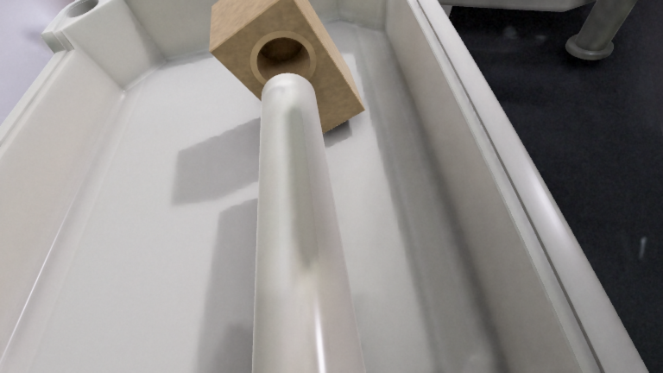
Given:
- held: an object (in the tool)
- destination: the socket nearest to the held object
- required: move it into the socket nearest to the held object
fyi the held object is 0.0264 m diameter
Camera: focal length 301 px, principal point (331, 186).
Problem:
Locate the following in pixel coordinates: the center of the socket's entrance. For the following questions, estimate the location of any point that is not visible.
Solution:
(284, 63)
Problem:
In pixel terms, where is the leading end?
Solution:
(288, 98)
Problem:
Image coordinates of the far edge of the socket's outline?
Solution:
(288, 85)
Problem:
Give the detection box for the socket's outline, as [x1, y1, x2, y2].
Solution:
[256, 37, 310, 86]
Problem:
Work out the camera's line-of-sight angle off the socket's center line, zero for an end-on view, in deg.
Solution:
33°
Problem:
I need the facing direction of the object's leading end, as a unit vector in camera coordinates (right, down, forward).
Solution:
[-0.13, -0.74, 0.66]
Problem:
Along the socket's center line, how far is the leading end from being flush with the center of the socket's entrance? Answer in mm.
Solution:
18.9 mm
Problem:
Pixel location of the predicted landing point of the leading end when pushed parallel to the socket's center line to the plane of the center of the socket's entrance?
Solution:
(284, 75)
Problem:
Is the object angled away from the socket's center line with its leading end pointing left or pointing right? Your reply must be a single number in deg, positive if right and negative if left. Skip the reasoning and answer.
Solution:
3
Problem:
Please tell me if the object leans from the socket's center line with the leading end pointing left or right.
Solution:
right
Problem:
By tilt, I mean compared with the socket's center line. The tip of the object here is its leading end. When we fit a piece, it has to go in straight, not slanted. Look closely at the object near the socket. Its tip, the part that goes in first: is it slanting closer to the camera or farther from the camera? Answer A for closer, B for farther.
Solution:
B
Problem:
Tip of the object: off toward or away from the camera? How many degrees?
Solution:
Away, 7°
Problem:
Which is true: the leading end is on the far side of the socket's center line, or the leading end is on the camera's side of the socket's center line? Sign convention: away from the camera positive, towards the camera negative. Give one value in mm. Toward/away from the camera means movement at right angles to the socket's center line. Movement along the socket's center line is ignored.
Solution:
6.8
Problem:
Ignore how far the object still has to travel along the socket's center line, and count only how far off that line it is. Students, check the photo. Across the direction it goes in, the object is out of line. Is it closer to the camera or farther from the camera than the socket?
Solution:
Farther
